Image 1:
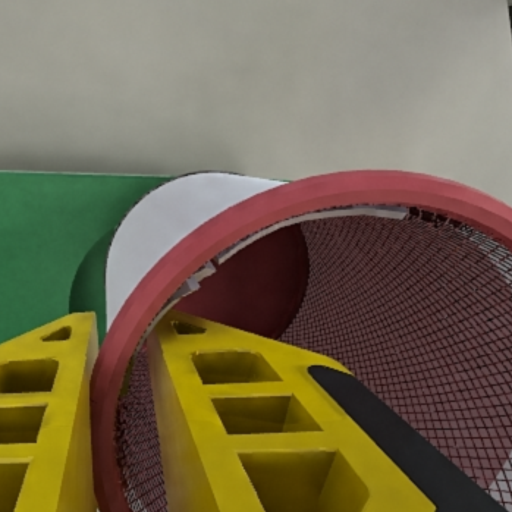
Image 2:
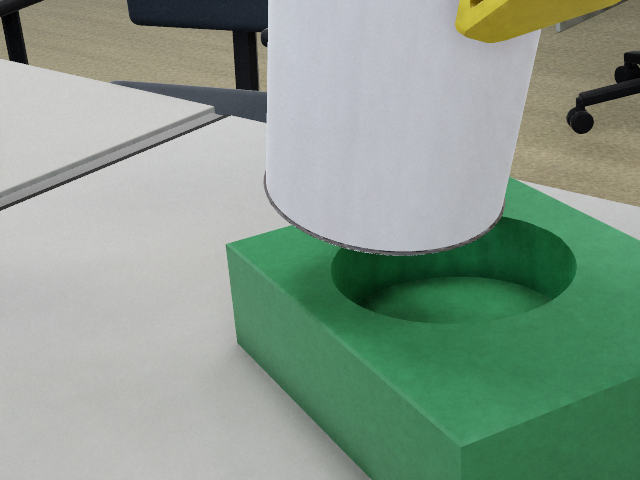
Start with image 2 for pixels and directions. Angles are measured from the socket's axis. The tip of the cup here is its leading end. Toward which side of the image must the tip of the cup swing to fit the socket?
Right
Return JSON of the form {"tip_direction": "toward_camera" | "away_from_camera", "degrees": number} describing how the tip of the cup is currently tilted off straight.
{"tip_direction": "away_from_camera", "degrees": 8}
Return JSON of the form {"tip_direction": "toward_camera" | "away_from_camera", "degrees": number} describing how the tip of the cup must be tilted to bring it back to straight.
{"tip_direction": "toward_camera", "degrees": 8}
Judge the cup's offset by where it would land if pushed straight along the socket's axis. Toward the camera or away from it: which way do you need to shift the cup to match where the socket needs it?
Away
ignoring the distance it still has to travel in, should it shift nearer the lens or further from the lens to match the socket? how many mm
further from the lens, 5.9 mm
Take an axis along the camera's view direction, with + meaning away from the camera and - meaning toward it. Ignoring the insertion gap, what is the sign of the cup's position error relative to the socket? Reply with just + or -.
-
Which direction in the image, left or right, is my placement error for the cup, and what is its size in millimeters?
Left, 22.2 mm
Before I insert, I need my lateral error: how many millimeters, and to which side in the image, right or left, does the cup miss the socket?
22.2 mm, left
